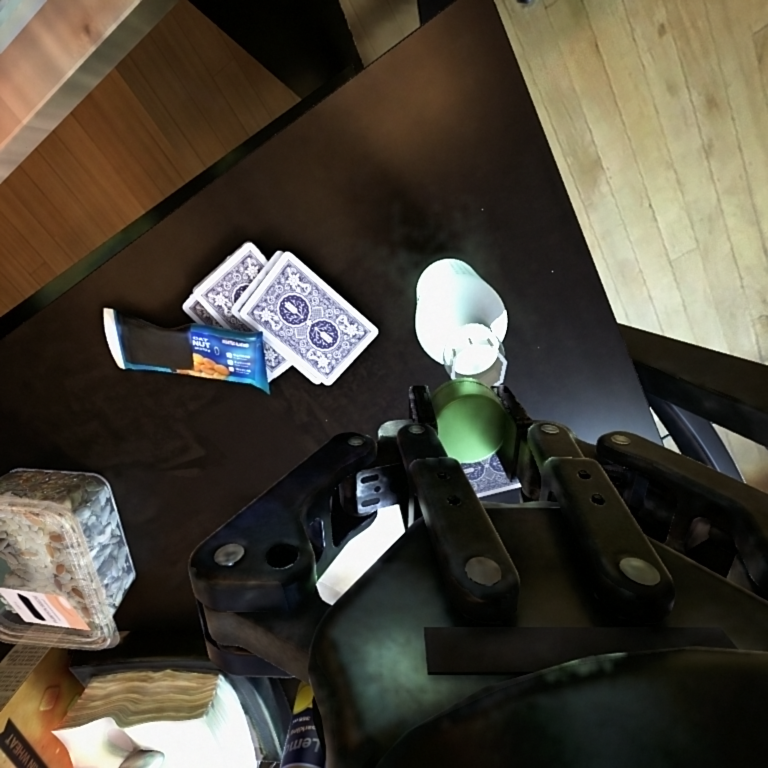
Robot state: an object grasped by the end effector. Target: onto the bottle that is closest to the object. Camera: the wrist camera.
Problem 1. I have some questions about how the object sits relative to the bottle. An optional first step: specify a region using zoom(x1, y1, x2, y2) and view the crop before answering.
zoom(380, 300, 560, 480)
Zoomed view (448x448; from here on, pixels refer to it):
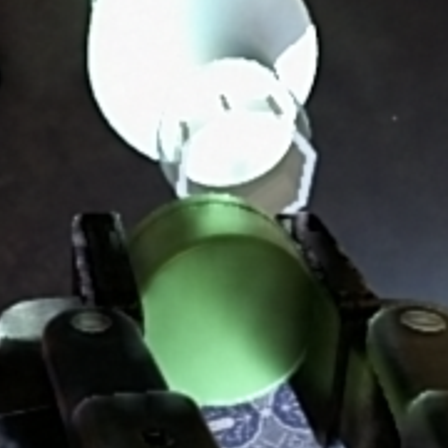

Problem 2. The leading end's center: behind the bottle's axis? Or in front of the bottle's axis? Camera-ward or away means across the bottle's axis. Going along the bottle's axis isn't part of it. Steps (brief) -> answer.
Leading end at [203, 276], bottle at [245, 173]
Gap along the axis ≈ 11.7 mm
Pushed straight on, it lands at [195, 243]
Its miss has a component of 53.5 px away from the viewer
Scale that way ≈ 5.62 px/mm
Offset = 53.5 / 5.62 = 9.5 mm
Answer: Behind

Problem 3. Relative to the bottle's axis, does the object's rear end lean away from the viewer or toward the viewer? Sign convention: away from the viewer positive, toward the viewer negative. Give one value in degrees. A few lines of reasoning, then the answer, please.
Leading end at [203, 276]
10 mm back along its center line: [215, 306]
If it were straight, that would be at [211, 308]
The difference has a component of 1.1 px toward the viewer
At about 6.04 px/mm, that's 1.1 / 6.04 = 0.2 mm
Its rear end leans asin(0.2 / 10) = 1° that way, so its leading end points away from the viewer
Answer: -1

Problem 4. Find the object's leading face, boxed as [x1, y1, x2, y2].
[114, 194, 293, 354]
